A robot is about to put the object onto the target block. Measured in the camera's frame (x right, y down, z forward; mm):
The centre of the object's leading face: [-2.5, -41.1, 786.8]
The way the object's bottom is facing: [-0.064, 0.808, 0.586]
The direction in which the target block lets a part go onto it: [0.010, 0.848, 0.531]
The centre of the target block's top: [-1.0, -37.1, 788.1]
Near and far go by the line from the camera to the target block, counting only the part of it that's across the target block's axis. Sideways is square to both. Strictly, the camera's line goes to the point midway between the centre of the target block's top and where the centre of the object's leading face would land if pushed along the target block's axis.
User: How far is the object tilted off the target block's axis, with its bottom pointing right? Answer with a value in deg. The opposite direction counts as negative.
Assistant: -4
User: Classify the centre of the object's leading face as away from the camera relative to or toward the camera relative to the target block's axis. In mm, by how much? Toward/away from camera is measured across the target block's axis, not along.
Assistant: away, 1.1 mm
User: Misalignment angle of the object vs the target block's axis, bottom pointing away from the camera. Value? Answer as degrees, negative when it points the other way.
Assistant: 4
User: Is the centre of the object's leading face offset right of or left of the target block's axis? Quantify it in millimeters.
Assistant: left, 1.4 mm
